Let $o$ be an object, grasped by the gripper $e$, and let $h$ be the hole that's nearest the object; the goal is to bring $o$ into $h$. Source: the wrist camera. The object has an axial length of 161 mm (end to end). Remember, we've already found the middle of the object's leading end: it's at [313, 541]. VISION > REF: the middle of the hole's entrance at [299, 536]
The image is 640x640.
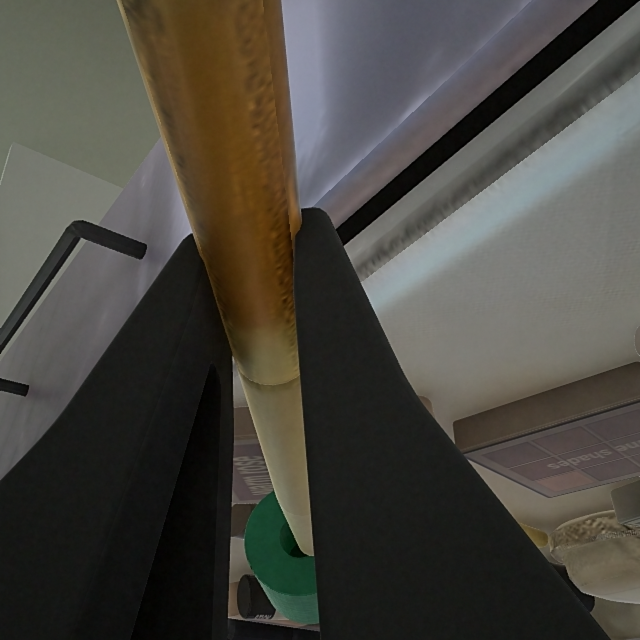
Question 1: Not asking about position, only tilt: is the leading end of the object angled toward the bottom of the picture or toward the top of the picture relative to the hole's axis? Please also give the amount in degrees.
Down, 3.3°
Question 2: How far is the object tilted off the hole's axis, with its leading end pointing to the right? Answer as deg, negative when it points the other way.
1.4
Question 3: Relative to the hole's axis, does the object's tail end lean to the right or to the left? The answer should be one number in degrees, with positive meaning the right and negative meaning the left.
-1.4
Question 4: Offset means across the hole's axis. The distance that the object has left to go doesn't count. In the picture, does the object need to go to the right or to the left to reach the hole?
It needs to go to the left.
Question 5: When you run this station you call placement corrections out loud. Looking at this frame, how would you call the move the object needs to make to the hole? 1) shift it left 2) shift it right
1
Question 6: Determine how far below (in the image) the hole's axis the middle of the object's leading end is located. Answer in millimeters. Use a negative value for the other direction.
6.1
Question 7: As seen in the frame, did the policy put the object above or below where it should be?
Below
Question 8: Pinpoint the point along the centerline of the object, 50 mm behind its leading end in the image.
[289, 448]
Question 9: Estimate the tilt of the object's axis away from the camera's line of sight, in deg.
18.4°
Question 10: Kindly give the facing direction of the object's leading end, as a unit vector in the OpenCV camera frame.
[0.07, 0.59, 0.81]
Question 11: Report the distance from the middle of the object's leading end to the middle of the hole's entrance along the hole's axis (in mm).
18.2 mm
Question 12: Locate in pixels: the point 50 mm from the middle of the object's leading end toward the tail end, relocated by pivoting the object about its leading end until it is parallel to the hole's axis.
[296, 464]
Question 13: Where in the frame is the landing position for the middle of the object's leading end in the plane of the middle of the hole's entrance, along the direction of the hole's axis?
[317, 560]
